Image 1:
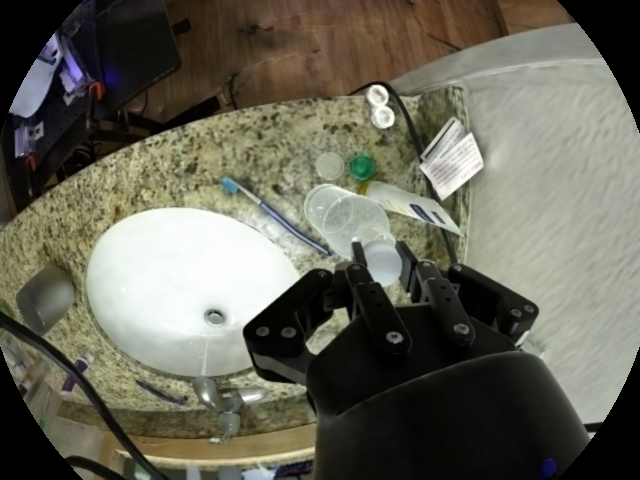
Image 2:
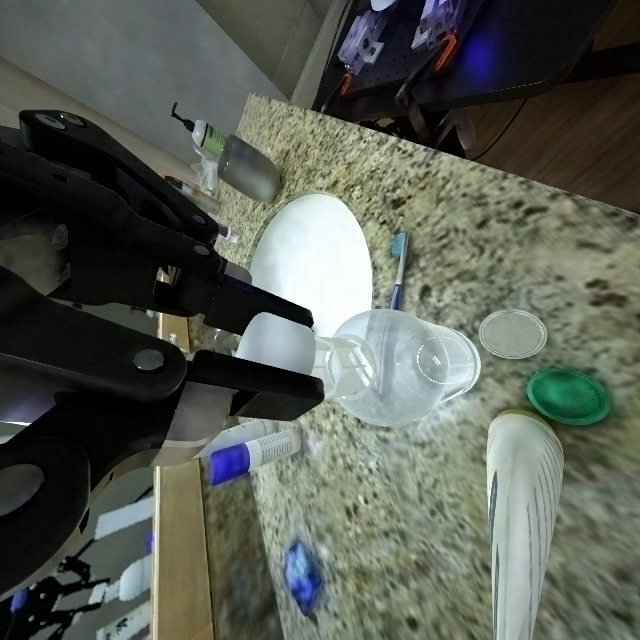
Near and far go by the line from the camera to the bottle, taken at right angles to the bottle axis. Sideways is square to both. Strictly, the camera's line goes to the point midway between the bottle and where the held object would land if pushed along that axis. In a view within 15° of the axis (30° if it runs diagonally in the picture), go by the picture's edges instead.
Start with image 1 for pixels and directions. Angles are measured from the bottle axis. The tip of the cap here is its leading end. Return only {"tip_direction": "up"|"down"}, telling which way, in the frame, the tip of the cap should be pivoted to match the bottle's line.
{"tip_direction": "down"}
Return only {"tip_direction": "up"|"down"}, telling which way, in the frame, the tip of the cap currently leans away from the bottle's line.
{"tip_direction": "up"}
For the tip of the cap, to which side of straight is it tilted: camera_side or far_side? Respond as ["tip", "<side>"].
["tip", "far_side"]
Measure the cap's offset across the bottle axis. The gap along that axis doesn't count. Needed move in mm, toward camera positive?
-0.8 mm
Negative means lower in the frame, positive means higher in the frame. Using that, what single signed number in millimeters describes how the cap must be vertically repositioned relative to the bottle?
+8.5 mm
